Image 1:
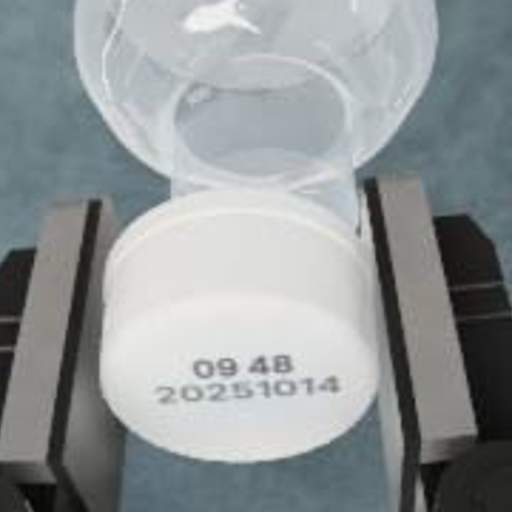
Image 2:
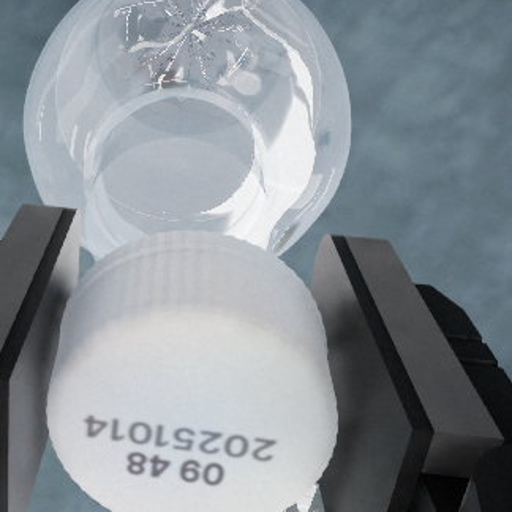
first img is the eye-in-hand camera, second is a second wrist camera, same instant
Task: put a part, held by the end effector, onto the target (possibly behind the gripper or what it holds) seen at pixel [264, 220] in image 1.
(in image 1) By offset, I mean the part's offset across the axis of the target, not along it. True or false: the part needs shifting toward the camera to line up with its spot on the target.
False

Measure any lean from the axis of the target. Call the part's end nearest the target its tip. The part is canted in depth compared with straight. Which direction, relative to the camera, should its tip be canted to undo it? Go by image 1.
Toward the camera

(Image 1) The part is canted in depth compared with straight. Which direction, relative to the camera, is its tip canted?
Away from the camera

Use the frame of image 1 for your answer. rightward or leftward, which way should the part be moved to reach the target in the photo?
rightward

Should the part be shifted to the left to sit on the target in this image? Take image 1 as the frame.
No
